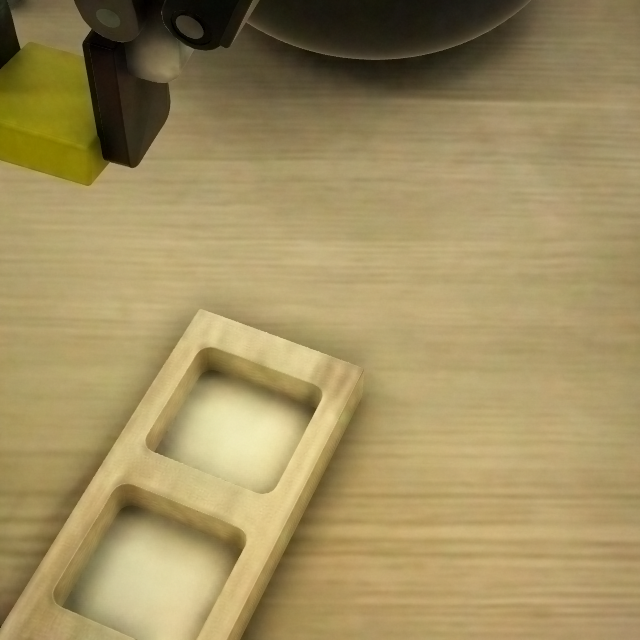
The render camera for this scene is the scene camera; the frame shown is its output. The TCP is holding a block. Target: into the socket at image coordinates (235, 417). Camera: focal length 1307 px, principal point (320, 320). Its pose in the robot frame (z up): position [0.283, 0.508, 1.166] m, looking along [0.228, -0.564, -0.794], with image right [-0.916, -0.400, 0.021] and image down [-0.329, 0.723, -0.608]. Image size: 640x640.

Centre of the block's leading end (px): (59, 131)
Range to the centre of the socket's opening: 37.2 cm
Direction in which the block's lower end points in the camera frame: [-0.09, 0.73, 0.68]
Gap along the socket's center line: 101.0 mm
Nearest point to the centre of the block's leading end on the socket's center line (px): (220, 167)
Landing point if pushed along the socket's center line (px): (107, 385)
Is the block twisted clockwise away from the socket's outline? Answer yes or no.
No
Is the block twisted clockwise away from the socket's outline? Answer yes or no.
No
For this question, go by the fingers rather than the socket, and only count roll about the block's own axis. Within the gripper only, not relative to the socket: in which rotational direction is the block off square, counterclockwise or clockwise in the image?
Counterclockwise
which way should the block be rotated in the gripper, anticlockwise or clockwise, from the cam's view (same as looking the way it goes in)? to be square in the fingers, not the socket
clockwise
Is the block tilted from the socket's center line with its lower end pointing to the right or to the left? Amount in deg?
5° left
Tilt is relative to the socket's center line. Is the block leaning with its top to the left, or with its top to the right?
Top to the right
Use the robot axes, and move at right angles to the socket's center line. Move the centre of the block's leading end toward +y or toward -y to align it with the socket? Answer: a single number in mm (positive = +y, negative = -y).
-5.2
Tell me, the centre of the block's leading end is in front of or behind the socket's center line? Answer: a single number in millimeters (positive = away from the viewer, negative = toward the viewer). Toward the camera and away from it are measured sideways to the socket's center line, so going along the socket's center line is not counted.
16.6
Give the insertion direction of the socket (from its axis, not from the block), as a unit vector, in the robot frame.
[0.00, 0.00, -1.00]
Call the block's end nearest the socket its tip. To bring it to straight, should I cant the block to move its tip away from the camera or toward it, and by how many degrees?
Tip away from the camera, 9°
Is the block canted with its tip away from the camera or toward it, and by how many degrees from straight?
Tip toward the camera, 9°
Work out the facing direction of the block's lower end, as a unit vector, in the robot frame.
[-0.01, 0.18, -0.98]
